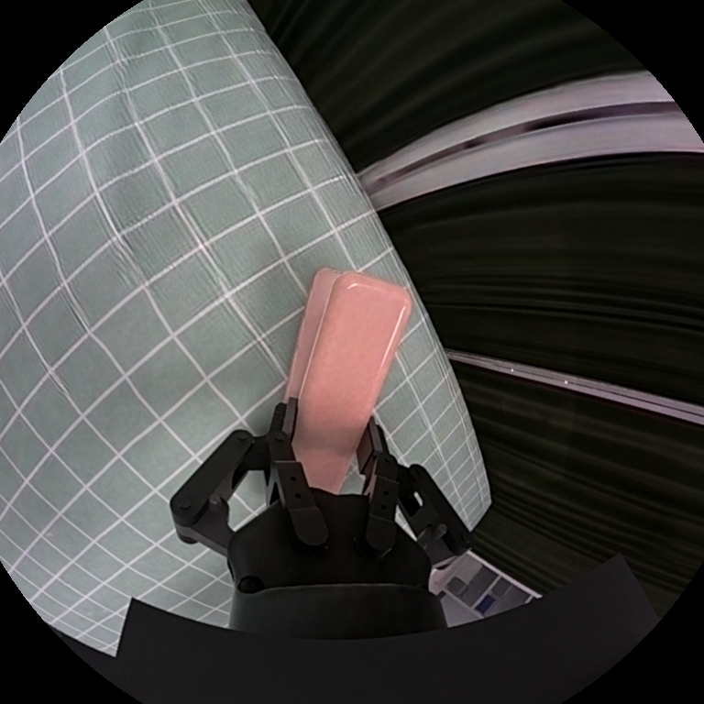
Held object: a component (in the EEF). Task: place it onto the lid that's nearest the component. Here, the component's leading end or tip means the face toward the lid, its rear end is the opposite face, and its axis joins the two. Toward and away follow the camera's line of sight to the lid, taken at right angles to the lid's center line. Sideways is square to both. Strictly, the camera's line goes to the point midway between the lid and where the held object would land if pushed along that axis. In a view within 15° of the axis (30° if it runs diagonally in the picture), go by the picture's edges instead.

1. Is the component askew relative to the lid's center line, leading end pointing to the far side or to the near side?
far side
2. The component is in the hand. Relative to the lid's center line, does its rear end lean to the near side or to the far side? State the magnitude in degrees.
near side, 14.1 degrees
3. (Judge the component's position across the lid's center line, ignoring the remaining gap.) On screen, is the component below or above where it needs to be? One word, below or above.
below
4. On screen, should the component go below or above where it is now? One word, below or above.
above
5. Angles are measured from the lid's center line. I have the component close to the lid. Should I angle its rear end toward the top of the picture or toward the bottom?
Top
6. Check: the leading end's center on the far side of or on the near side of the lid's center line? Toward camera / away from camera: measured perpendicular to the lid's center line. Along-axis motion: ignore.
near side
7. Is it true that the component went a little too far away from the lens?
No
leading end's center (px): [327, 418]
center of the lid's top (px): [315, 395]
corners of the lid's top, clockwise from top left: [318, 263], [369, 283], [317, 497], [267, 500]
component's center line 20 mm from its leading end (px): [328, 434]
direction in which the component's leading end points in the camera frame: [-0.12, -0.31, 0.94]
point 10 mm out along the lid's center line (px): [321, 399]
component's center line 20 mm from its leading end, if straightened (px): [342, 429]
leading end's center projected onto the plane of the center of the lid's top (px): [306, 402]
